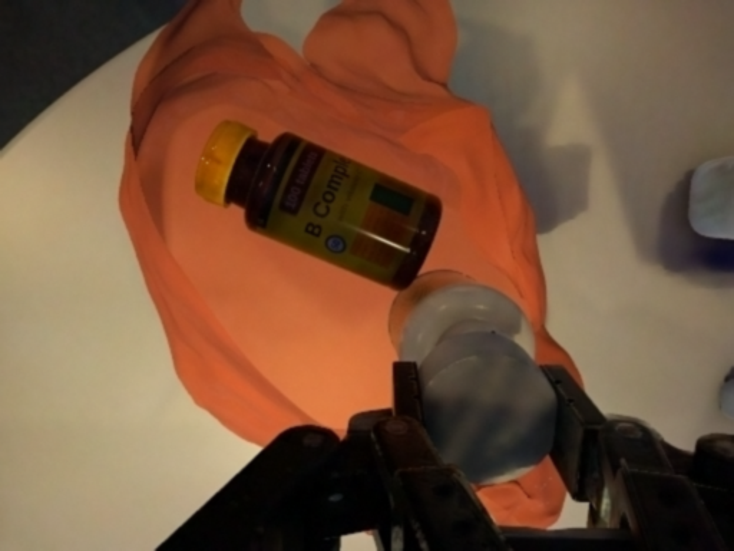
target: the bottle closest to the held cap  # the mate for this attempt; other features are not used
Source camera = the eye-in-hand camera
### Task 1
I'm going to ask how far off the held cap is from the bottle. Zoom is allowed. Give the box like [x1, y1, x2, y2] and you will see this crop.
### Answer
[340, 260, 580, 500]
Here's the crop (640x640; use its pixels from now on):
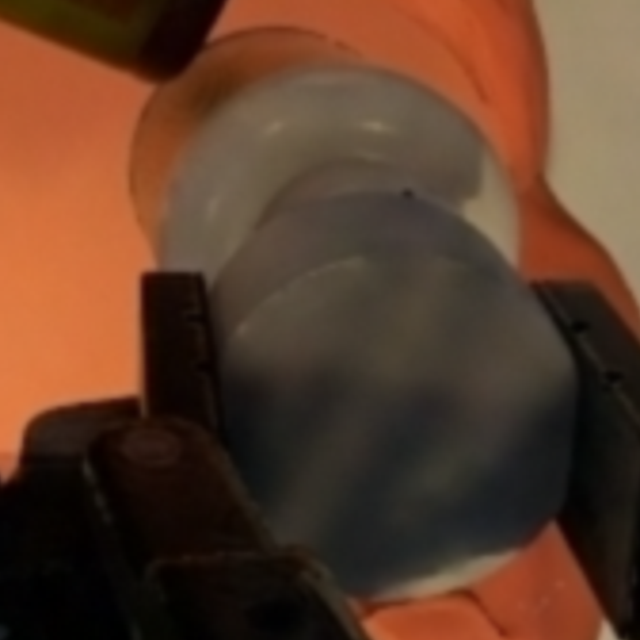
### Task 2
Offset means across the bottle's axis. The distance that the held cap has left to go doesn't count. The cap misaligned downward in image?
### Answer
No
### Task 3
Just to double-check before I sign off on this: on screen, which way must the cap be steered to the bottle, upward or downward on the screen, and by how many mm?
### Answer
Downward, 2.8 mm
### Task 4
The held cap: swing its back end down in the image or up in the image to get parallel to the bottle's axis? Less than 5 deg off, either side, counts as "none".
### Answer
Up
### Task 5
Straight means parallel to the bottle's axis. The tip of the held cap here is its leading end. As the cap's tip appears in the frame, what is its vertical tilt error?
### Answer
Tip tilted up
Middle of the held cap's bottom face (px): [363, 349]
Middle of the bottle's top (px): [378, 291]
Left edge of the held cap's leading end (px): [196, 345]
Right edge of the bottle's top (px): [490, 289]
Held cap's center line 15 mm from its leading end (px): [386, 415]
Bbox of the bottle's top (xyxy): [266, 179, 489, 400]
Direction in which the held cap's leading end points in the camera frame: [0.03, -0.26, 0.97]
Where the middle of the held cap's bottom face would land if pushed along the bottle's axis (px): [305, 272]
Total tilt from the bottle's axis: 9.9 deg
